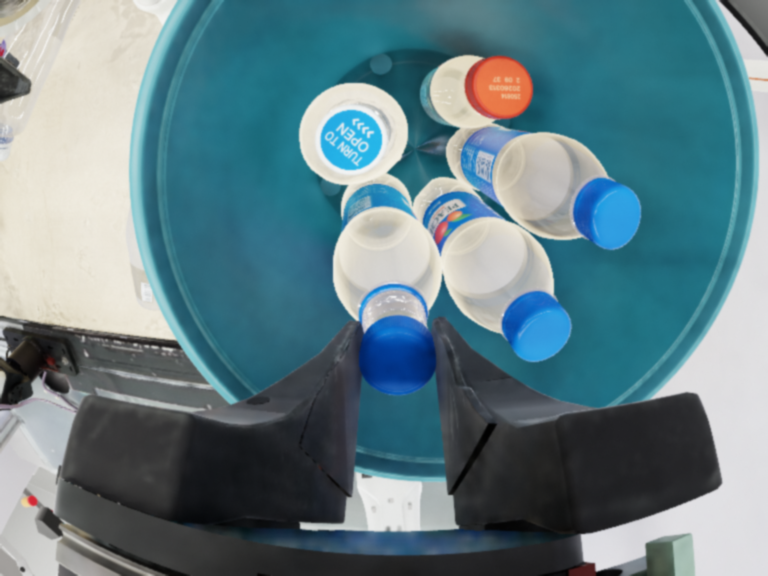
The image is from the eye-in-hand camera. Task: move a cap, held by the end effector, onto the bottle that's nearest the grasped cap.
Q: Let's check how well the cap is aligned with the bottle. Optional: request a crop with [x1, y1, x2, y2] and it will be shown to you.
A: [330, 280, 450, 400]
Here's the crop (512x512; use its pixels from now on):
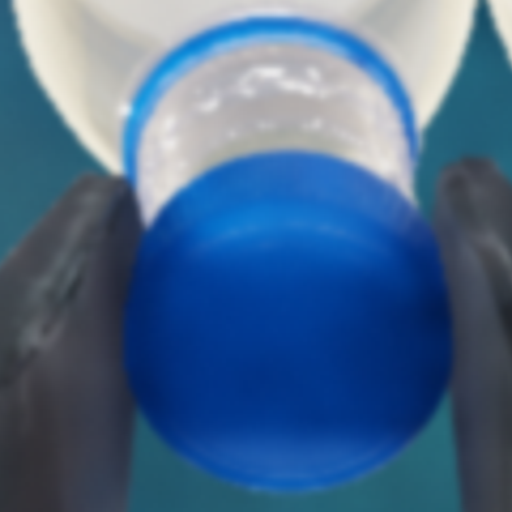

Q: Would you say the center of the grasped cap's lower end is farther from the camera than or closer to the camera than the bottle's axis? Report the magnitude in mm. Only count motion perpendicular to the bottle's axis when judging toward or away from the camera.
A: Farther, 5.3 mm

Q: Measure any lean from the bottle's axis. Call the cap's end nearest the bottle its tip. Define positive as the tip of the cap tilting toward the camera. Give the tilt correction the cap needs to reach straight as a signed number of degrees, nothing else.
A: 11

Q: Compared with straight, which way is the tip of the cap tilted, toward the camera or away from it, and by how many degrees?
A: Away from the camera, 11°
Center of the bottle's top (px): [282, 227]
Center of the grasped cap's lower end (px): [288, 296]
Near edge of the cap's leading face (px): [268, 150]
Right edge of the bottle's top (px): [410, 207]
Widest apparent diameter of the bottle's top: 257 px
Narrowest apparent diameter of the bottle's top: 210 px
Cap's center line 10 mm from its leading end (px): [288, 346]
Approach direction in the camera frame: [-0.06, -0.46, 0.89]
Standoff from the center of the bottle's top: 4.1 mm
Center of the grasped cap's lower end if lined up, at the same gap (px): [286, 252]
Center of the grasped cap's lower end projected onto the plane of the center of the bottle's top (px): [284, 271]
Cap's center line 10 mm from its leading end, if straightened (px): [298, 363]
